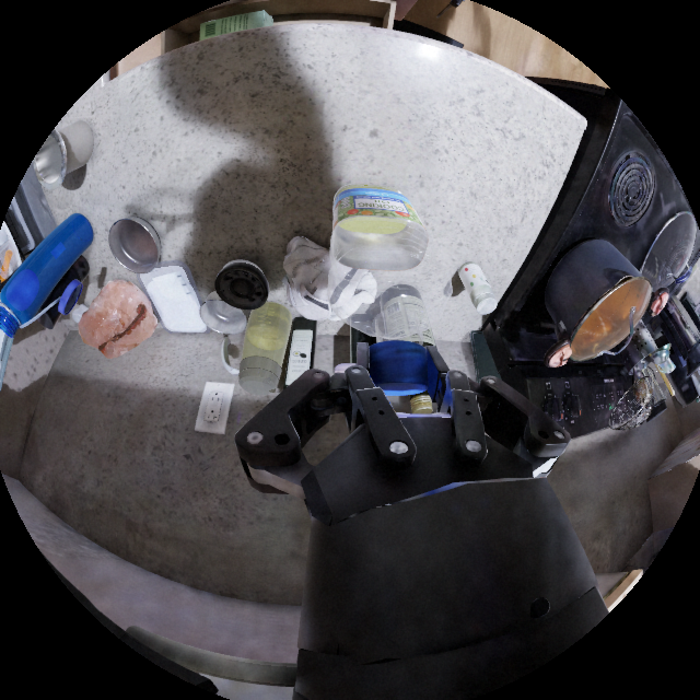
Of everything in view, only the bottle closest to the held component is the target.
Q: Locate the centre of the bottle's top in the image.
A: [400, 344]

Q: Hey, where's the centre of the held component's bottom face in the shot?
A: [395, 351]

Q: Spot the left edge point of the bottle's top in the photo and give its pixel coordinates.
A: [377, 348]

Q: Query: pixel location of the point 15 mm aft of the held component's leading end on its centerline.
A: [395, 373]

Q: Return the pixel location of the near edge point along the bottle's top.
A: [398, 329]

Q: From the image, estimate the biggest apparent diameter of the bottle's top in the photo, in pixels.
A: 47

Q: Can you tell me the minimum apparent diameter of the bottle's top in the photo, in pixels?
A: 27

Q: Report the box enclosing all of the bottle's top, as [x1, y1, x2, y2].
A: [377, 329, 423, 357]

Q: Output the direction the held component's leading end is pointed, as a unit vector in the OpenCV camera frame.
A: [0.05, -0.93, 0.35]

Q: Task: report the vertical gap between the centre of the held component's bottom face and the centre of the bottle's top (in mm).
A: 17.1

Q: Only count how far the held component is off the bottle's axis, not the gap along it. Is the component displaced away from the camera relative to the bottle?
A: No

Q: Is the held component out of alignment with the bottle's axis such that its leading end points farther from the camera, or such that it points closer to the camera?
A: Closer

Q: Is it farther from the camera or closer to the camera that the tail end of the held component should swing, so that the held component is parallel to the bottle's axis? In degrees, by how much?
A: 13.6° closer

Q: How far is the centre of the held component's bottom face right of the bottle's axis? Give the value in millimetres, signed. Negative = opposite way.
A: -4.6

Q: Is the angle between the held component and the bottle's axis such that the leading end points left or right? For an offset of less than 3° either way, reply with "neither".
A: Right

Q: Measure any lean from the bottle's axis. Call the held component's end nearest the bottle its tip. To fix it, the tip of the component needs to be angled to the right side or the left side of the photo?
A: It needs to be angled to the left side.
